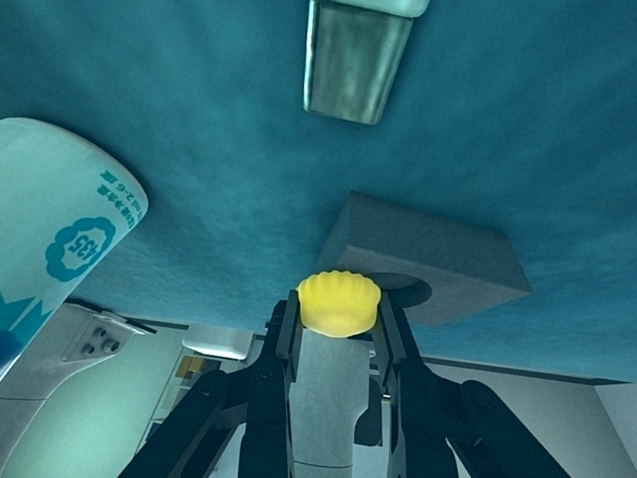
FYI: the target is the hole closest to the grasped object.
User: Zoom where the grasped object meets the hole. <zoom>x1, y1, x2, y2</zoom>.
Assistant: <zoom>210, 130, 530, 450</zoom>
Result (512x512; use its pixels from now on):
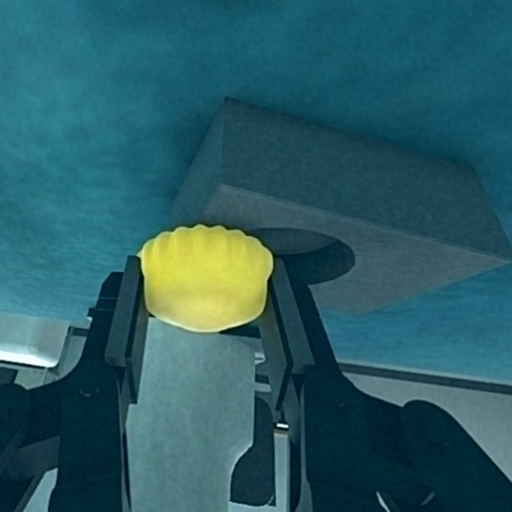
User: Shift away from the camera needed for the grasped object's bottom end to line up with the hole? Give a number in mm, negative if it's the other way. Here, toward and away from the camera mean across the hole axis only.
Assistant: 5.0
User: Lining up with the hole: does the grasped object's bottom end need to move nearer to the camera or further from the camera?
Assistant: further
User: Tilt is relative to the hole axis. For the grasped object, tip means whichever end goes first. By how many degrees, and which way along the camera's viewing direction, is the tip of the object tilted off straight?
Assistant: 5° away from the camera
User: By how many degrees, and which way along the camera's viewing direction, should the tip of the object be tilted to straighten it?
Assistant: 5° toward the camera
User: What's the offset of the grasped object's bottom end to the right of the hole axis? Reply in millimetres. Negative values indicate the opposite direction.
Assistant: -25.7
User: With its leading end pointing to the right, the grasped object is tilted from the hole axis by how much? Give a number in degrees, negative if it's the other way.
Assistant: -6
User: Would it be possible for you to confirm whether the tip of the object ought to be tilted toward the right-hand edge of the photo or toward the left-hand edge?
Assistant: It ought to be tilted toward the right-hand edge.
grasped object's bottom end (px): (203, 258)
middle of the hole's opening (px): (278, 261)
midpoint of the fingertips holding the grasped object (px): (203, 288)
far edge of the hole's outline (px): (272, 286)
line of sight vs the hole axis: 66°
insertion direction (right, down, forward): [0.13, -0.80, 0.59]
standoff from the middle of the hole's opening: 2.7 mm
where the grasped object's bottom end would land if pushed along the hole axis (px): (204, 250)
